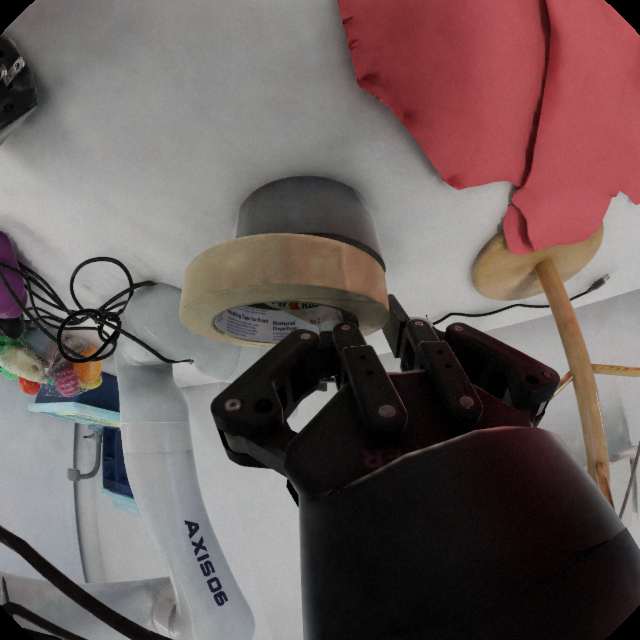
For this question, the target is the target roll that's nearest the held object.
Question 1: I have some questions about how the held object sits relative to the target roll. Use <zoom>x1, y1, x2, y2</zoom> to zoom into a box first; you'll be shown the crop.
<zoom>100, 120, 470, 490</zoom>
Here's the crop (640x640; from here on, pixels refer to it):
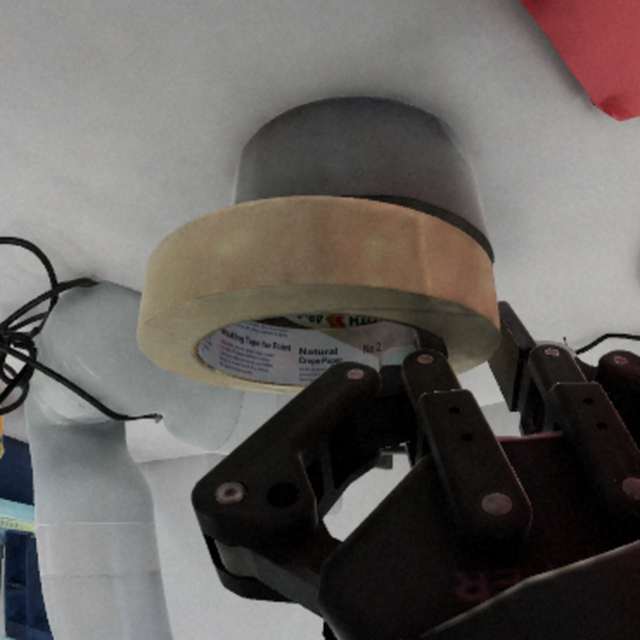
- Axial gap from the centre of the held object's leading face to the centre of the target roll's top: 10.0 mm
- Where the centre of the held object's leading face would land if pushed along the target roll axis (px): x=319, y=265
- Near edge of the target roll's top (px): x=362, y=193

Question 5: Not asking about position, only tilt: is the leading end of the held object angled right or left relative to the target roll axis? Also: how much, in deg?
1° right
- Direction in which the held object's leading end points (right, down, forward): [-0.04, -0.96, 0.29]

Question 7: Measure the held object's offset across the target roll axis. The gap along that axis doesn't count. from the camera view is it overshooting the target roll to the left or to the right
to the left

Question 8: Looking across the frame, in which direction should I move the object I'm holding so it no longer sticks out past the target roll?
To the right.

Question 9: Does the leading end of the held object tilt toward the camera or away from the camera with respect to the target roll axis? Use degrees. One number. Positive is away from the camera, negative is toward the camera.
-8

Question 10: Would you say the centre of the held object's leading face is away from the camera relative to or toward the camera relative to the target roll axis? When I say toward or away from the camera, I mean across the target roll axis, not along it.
Toward

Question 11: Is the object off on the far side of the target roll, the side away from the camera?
No
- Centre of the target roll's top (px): x=359, y=287
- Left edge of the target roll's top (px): x=223, y=292
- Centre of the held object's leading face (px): x=319, y=289
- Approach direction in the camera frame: [-0.07, -0.90, 0.43]
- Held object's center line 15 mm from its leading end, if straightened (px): x=319, y=328
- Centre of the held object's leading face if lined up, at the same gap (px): x=360, y=310
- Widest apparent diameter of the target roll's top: 275 px
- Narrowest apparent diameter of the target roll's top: 150 px
